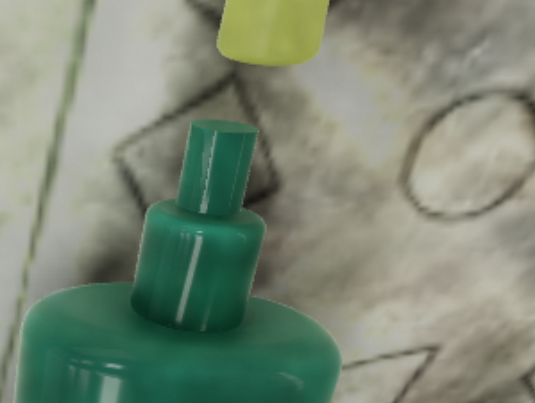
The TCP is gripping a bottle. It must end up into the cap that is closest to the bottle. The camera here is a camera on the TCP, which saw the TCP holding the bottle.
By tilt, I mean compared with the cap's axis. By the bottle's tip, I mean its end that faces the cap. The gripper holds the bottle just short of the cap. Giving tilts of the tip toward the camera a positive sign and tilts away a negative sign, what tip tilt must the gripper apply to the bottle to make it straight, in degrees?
+8.7°
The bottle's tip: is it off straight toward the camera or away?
Away, by 8.7°.
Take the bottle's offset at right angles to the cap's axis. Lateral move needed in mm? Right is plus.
3 mm
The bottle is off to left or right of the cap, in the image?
Left
